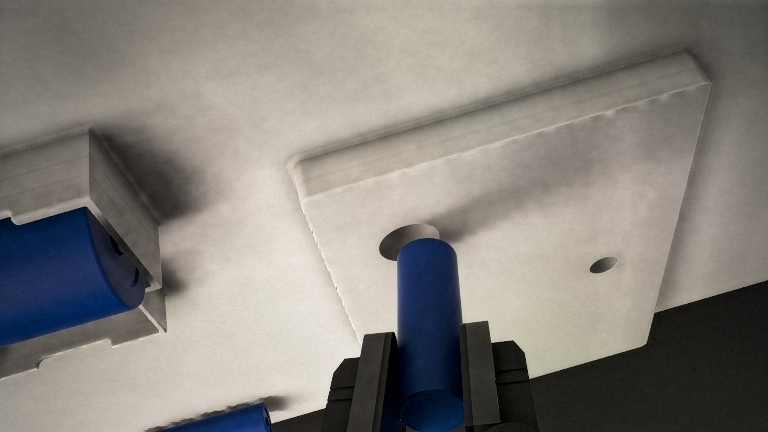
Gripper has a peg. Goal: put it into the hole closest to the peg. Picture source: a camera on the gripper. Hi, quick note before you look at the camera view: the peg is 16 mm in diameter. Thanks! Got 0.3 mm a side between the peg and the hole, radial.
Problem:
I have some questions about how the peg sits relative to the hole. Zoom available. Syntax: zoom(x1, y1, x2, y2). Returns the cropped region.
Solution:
zoom(310, 112, 630, 432)
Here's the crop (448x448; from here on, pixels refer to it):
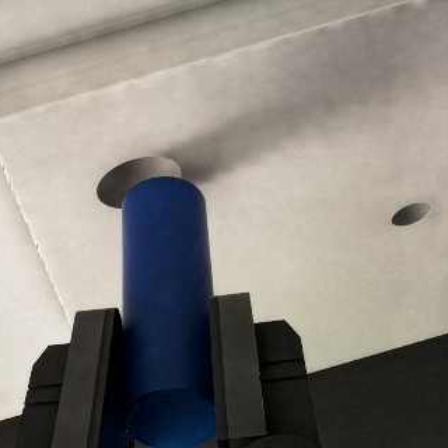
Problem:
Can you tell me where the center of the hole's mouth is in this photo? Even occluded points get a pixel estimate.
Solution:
(139, 183)
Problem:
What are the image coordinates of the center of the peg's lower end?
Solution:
(163, 205)
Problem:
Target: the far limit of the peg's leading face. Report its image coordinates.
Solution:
(170, 234)
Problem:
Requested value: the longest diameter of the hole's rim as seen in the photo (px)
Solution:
86 px
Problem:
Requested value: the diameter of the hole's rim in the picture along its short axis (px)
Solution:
47 px
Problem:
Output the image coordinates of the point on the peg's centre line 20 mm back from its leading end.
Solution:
(167, 284)
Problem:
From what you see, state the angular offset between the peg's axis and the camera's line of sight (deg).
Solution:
44 degrees
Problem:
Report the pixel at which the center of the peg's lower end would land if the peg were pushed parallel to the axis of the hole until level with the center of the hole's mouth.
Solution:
(154, 175)
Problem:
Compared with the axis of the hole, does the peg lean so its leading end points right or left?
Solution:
right
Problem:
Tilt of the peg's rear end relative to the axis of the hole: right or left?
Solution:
left
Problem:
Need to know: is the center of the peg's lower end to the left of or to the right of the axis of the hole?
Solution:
right
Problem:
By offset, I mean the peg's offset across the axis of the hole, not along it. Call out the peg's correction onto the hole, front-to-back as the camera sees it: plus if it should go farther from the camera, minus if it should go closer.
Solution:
+1.4 mm
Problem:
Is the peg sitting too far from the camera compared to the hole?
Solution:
No
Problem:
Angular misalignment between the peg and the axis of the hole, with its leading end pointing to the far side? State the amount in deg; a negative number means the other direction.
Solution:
15
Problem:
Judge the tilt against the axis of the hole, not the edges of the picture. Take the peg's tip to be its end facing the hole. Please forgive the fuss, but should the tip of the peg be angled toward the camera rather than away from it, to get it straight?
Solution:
Yes
